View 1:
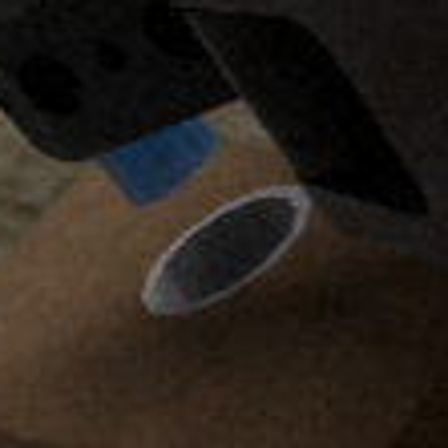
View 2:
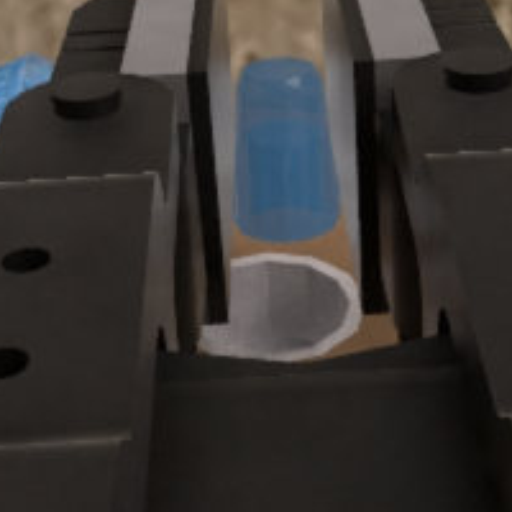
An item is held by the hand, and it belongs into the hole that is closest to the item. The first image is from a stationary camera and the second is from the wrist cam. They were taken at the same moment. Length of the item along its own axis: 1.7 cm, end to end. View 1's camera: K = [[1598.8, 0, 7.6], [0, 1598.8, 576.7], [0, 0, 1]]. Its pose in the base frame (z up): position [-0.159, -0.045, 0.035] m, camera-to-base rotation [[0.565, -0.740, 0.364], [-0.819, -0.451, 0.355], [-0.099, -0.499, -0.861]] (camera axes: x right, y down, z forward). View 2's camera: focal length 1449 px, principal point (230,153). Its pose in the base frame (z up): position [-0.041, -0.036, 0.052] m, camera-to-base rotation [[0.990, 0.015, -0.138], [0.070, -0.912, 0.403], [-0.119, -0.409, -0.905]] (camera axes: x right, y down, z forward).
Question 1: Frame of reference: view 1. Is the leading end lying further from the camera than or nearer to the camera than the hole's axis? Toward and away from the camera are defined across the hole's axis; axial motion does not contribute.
further
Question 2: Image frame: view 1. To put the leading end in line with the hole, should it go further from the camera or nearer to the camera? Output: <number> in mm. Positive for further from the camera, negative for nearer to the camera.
-3.0
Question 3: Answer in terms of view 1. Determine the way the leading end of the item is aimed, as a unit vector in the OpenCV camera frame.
[0.66, 0.65, 0.38]
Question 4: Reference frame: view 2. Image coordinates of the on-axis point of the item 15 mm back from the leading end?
(279,87)
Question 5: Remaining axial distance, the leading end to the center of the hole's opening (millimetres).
9.3 mm
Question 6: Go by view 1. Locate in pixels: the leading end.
(175,171)
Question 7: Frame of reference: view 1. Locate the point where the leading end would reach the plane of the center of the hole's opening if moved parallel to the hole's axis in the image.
(219,239)
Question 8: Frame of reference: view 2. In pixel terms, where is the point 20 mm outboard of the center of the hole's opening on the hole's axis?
(260,142)
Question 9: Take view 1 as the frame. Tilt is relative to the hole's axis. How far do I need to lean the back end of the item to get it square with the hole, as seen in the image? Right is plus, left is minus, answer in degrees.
6°
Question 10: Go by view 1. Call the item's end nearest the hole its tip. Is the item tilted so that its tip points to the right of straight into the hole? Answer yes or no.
yes
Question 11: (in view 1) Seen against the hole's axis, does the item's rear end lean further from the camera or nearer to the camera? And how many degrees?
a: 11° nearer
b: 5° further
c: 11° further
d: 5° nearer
b
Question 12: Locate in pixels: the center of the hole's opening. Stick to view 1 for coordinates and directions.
(224,249)
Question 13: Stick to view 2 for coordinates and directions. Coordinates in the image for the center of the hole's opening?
(269,305)
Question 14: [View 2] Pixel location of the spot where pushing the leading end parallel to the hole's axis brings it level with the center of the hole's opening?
(290,294)
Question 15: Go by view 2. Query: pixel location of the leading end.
(287,221)
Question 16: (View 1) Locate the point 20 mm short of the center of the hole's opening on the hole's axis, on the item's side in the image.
(124,97)
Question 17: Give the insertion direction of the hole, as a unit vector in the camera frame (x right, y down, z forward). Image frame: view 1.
[0.57, 0.67, 0.48]
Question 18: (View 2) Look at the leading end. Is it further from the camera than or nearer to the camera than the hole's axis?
further
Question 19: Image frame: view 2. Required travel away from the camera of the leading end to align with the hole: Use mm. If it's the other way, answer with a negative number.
-1.9
